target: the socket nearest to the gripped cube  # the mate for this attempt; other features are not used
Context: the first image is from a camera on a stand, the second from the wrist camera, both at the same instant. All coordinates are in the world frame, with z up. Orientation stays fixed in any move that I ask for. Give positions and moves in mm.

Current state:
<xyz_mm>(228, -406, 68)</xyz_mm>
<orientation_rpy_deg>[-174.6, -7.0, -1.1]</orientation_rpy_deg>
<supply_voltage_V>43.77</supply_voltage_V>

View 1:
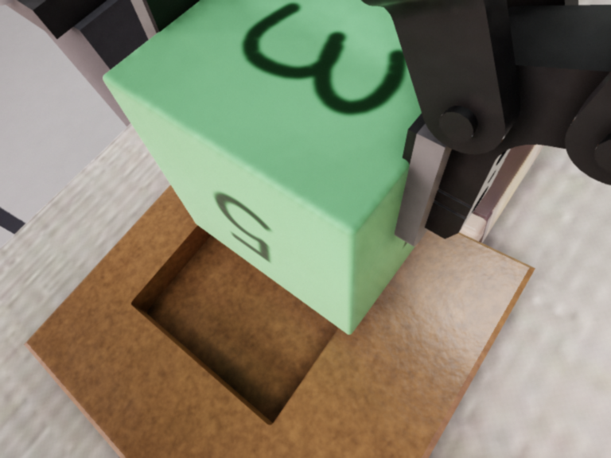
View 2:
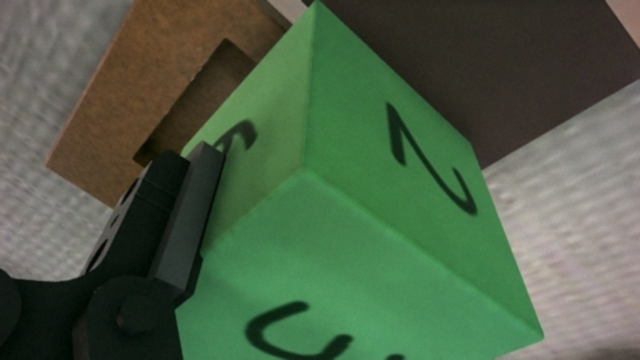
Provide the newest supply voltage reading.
43.77 V
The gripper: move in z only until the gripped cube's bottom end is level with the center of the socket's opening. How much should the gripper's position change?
(0, 0, -8)
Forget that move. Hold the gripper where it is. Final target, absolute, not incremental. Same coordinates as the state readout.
(228, -406, 68)
